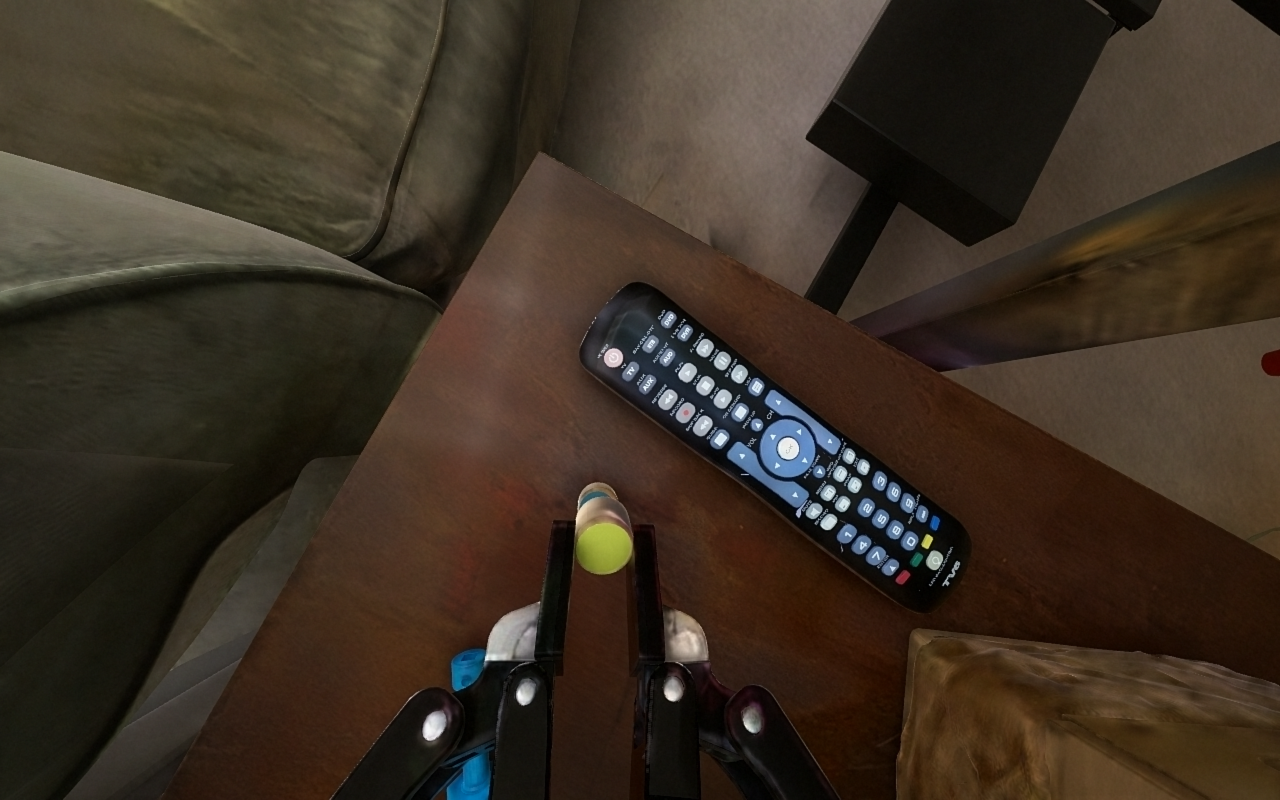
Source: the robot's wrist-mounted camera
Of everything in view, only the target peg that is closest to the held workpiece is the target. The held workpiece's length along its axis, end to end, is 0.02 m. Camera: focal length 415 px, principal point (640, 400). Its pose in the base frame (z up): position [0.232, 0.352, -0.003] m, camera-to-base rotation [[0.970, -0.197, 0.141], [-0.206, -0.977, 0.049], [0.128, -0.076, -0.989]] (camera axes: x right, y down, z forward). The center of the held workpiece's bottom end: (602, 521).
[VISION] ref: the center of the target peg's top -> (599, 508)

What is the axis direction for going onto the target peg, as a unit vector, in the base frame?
[0.00, 0.00, -1.00]
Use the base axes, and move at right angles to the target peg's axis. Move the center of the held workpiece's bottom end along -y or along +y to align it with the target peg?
-y
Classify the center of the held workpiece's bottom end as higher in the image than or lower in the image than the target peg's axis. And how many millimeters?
Higher, 1.8 mm
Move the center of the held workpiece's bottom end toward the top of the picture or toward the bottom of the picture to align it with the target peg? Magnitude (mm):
Down, 1.8 mm
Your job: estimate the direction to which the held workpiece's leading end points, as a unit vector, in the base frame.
[0.05, 0.18, -0.98]
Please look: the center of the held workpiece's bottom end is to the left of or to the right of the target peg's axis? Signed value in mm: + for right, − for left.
0.1
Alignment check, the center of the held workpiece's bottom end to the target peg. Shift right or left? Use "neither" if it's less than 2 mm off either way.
neither
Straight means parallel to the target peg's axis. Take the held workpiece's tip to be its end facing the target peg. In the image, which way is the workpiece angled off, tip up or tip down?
Tip up
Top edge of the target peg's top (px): (599, 487)
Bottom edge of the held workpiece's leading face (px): (602, 546)
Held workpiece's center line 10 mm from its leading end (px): (603, 533)
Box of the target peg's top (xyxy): [577, 487, 620, 530]
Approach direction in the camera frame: [-0.13, 0.08, 0.99]
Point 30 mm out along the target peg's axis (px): (601, 524)
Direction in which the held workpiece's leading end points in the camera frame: [-0.12, -0.11, 0.99]
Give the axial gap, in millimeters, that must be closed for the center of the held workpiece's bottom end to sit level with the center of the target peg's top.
Can't tell exactly from nearly end-on: about 24 to 43 mm. A look from the side would help.
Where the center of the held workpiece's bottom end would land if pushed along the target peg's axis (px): (599, 504)
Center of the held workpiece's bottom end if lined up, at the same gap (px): (602, 526)
